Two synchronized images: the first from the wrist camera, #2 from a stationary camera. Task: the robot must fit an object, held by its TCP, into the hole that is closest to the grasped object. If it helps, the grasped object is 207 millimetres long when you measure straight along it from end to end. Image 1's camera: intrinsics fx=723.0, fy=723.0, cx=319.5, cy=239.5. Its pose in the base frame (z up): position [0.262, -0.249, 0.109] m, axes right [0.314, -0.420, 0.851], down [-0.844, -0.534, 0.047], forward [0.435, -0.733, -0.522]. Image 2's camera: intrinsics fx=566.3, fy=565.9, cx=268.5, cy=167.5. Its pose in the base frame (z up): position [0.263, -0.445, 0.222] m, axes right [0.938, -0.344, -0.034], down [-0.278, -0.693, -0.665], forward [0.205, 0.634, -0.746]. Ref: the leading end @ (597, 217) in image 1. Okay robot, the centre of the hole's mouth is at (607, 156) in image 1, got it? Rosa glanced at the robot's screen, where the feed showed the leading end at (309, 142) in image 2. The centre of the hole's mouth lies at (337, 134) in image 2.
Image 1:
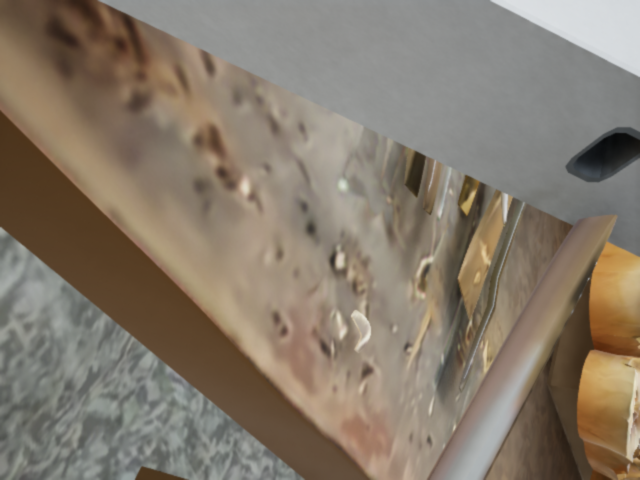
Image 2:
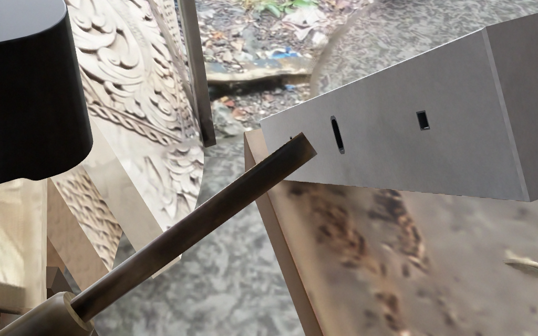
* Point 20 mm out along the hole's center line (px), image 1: (583, 288)
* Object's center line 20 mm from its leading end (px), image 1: (521, 356)
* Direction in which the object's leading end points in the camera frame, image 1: [0.51, -0.85, 0.12]
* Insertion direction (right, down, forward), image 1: [0.31, -0.84, 0.44]
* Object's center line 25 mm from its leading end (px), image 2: (246, 188)
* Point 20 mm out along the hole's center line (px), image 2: (279, 151)
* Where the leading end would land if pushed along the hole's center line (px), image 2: (337, 134)
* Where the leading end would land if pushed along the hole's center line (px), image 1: (607, 156)
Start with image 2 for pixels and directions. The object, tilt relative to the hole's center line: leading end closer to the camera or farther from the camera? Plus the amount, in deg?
8.6° closer
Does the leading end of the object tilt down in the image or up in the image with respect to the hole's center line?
Up
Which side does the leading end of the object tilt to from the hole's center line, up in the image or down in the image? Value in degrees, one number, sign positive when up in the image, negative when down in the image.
19.8
